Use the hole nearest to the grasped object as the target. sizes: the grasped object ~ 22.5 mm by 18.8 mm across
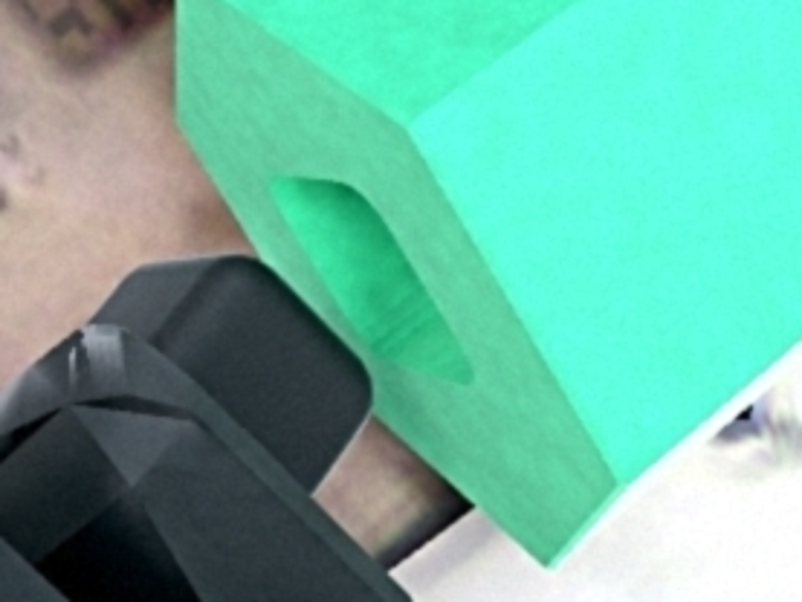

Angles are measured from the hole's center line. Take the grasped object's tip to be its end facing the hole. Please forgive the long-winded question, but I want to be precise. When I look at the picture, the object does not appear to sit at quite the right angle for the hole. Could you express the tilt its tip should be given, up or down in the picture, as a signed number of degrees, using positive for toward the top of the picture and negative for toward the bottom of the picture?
-15°
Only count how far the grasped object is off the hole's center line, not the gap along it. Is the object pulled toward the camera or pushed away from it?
pushed
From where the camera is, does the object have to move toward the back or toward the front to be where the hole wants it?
front
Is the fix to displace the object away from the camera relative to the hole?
No
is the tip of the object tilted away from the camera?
yes
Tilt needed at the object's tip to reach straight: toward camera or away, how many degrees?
Toward, 7°
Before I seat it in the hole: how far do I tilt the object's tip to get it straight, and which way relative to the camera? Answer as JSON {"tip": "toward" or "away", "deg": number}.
{"tip": "toward", "deg": 7}
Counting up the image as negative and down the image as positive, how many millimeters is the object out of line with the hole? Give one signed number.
-2.5 mm
